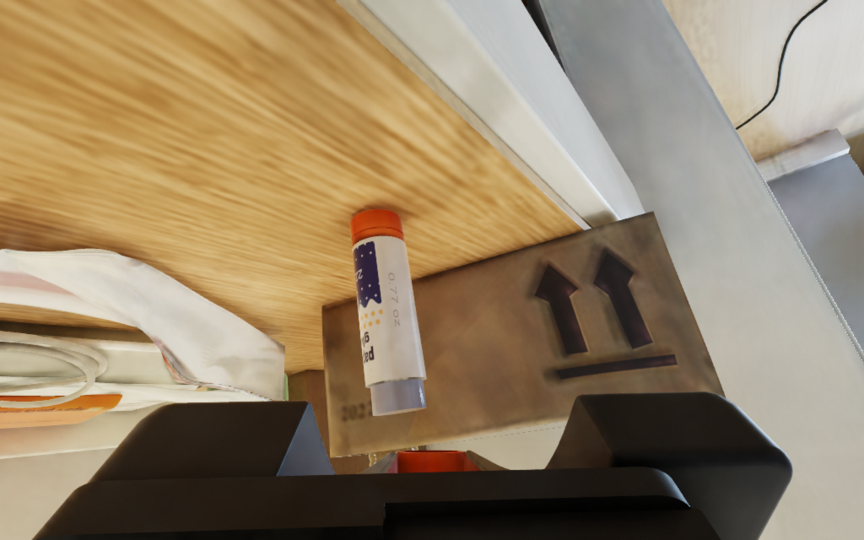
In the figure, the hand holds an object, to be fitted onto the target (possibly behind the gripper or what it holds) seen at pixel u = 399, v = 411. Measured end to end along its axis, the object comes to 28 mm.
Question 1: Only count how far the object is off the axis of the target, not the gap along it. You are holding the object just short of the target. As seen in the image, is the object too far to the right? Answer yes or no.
Yes
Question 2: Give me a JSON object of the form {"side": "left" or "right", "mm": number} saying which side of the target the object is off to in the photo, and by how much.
{"side": "right", "mm": 10.2}
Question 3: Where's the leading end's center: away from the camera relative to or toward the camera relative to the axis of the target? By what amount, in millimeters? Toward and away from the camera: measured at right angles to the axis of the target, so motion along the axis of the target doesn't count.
Unclear from this view: probably between 21.0 mm toward and 4.0 mm away. A closer look or another angle would help.
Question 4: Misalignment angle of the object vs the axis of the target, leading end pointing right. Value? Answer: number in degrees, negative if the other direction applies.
8.2
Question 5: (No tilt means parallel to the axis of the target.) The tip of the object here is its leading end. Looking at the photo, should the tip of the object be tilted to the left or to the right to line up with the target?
To the left.
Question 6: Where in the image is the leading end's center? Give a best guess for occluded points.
(430, 451)
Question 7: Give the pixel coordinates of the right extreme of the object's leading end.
(465, 451)
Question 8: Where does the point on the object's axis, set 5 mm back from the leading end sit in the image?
(430, 465)
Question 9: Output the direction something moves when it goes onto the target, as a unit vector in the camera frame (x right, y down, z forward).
[-0.14, -0.91, 0.38]
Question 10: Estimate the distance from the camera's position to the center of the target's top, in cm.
17.1 cm
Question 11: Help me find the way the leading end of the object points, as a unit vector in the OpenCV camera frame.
[0.00, -0.92, 0.38]
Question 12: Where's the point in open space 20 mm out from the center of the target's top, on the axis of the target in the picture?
(405, 465)
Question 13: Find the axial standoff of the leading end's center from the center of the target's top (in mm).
16.2
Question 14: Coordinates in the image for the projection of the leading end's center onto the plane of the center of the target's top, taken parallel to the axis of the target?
(424, 407)
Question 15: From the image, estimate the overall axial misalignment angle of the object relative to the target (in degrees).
8.2
